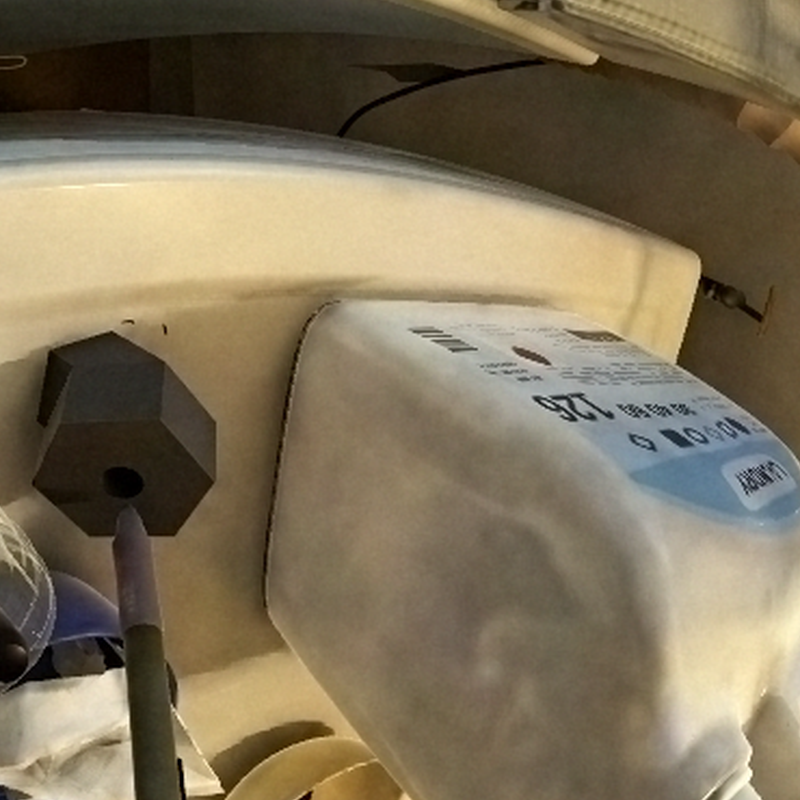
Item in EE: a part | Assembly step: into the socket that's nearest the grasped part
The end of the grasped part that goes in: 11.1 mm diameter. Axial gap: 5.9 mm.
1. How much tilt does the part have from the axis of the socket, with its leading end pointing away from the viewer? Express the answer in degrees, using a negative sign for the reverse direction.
3
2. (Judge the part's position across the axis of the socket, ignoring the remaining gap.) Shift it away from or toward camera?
Toward
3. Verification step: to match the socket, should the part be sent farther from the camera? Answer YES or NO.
NO
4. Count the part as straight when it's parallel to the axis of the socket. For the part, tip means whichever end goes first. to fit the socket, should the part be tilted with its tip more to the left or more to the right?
right
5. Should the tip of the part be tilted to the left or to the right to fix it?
The tip should be tilted to the right.
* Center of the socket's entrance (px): [122, 482]
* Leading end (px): [127, 506]
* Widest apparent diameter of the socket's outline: 44 px
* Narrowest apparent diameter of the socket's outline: 31 px
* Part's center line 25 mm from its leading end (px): [134, 568]
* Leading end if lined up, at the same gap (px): [120, 496]
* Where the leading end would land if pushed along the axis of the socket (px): [128, 492]
